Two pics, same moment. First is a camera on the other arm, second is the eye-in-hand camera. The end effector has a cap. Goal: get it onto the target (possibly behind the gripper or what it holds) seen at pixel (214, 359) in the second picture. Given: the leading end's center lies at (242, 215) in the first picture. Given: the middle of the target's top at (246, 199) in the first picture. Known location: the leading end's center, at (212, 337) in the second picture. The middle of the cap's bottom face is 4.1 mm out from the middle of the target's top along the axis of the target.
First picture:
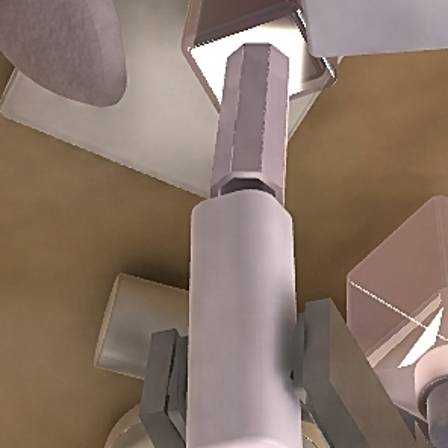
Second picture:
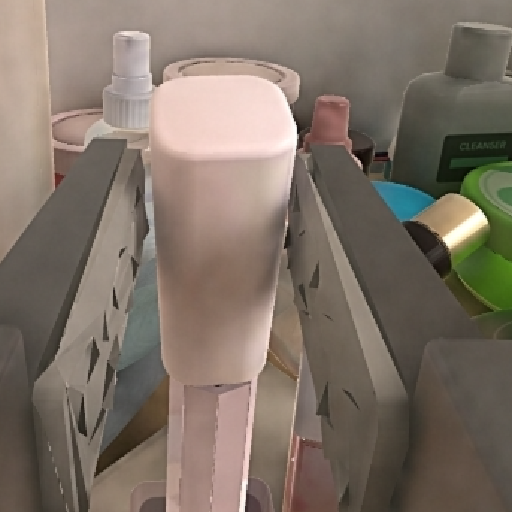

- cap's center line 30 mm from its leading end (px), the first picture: (243, 380)
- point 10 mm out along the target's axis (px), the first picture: (243, 239)
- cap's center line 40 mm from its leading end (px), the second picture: (220, 132)
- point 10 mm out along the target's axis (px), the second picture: (218, 307)
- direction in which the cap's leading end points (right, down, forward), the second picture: [-0.01, 0.81, 0.59]
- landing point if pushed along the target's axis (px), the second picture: (211, 358)
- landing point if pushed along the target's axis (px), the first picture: (243, 199)
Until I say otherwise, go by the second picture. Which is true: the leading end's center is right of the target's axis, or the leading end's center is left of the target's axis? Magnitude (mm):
left, 0.6 mm
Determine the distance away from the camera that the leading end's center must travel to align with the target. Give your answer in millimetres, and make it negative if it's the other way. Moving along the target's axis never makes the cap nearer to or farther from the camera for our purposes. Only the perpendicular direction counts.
-0.2
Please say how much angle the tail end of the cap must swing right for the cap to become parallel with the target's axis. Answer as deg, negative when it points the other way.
1
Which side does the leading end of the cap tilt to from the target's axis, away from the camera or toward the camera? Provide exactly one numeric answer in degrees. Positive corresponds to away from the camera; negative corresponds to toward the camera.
16
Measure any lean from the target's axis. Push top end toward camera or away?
away
